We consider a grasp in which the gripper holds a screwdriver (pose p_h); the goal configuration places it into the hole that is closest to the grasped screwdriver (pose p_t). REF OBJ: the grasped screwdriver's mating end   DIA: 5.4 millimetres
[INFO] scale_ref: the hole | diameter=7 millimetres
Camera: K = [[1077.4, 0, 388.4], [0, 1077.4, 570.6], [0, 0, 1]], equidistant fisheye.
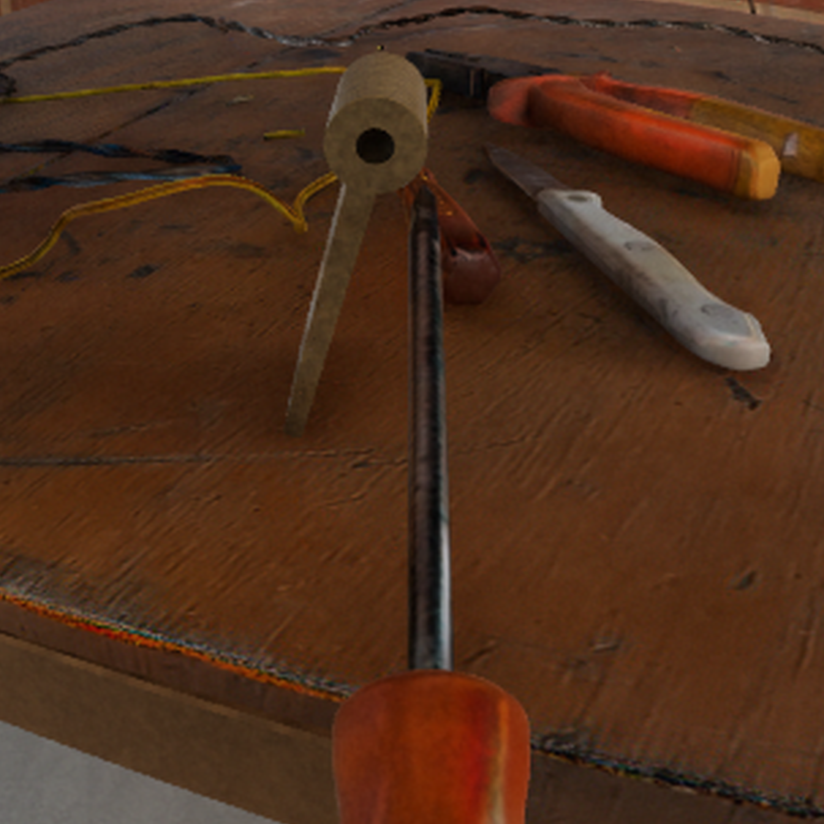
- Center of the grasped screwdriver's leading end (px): [423, 186]
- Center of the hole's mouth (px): [375, 146]
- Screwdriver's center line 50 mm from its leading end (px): [427, 369]
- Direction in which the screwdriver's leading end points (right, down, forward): [0.01, -0.79, 0.61]
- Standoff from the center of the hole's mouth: 4 mm
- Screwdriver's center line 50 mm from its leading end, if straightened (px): [424, 300]
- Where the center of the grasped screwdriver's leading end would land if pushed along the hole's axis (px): [423, 179]

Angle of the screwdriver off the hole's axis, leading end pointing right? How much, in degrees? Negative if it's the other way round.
-1.2

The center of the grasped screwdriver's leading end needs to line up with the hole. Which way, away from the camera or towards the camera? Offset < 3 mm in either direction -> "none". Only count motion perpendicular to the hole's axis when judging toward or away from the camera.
Towards

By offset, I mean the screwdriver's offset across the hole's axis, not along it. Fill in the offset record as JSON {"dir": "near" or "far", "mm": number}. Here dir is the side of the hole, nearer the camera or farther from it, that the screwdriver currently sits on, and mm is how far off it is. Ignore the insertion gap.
{"dir": "far", "mm": 6}

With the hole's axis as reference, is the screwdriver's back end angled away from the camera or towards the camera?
Away

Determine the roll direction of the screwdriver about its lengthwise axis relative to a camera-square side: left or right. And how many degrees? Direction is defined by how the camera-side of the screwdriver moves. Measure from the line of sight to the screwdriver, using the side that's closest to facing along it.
Right, 23.1 degrees
